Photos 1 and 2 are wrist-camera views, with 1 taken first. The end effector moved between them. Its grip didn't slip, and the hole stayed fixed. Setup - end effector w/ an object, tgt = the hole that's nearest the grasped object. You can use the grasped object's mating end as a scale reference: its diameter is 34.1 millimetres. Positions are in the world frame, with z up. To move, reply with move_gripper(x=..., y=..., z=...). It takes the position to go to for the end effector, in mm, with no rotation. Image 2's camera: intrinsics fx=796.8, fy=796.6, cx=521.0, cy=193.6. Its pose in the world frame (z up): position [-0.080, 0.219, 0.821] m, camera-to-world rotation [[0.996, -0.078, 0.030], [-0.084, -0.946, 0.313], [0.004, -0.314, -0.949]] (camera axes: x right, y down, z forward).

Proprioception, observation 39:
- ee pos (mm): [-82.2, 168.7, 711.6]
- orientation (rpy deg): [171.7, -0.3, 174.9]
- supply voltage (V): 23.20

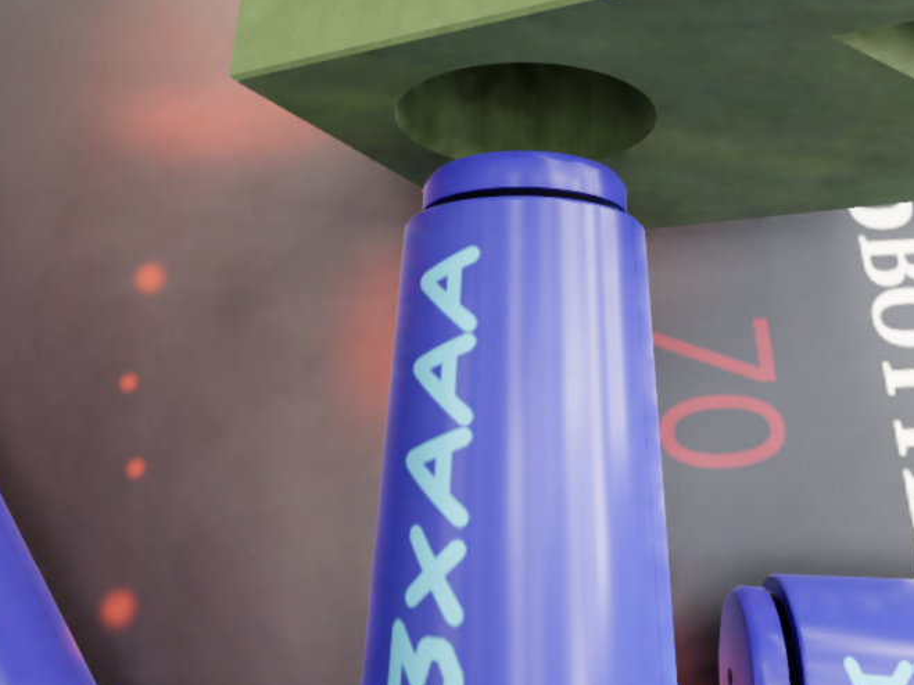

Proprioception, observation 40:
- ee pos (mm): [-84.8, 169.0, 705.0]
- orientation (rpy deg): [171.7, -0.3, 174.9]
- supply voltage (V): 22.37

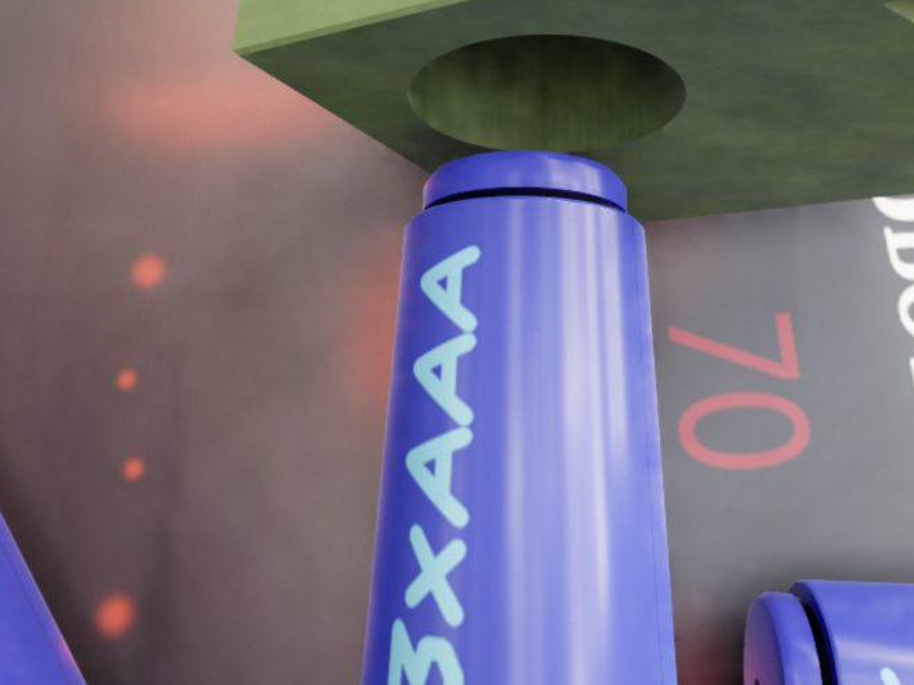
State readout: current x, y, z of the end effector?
[-84.8, 169.0, 705.0]
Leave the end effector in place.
move_gripper(x=-84.8, y=169.0, z=705.0)
